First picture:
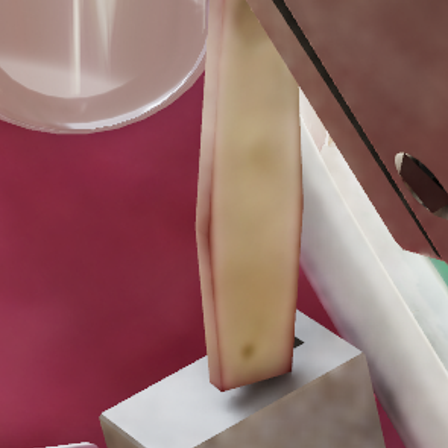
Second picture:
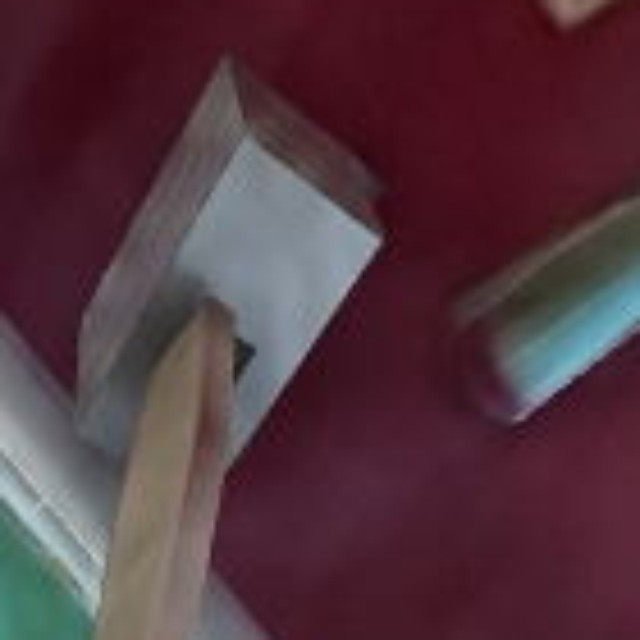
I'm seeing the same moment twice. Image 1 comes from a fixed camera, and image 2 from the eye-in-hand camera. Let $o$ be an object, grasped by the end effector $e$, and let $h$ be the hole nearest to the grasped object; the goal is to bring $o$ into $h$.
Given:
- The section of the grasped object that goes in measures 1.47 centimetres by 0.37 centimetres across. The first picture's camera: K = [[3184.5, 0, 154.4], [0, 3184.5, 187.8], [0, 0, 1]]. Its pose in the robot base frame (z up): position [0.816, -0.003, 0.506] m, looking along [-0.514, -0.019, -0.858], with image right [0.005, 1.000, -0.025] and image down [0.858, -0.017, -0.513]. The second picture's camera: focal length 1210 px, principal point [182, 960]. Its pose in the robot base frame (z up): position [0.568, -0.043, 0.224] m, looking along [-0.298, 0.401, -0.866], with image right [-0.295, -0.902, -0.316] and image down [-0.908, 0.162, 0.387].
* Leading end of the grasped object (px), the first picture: [250, 378]
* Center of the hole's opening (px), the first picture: [257, 359]
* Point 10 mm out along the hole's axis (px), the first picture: [244, 306]
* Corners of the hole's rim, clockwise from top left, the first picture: [208, 376], [289, 332], [304, 342], [224, 387]
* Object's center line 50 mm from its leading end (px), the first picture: [253, 74]
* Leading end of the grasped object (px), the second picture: [191, 344]
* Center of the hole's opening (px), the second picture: [206, 396]
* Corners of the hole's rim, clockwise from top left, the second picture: [227, 329], [257, 349], [187, 458], [158, 440]
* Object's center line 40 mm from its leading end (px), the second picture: [150, 574]
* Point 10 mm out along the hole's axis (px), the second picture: [210, 430]
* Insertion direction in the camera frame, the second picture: [-0.03, -0.72, 0.69]
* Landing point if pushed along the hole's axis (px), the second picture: [191, 340]
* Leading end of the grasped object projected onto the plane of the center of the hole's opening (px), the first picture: [252, 385]

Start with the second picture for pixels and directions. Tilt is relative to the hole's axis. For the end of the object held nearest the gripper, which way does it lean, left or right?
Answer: left

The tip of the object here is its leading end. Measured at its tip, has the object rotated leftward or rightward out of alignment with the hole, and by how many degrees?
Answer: Rightward, 9°

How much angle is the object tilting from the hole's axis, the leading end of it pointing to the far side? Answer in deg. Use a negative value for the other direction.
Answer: -11

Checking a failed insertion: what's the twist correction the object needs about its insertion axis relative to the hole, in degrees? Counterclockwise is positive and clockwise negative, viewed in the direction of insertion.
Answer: 3°

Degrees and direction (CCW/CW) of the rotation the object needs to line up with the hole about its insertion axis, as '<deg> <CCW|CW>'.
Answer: 3 CCW

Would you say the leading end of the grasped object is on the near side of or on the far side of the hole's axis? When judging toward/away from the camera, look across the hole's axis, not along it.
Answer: Near side

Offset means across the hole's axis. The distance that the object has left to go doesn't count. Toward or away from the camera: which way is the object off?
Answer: Toward the camera
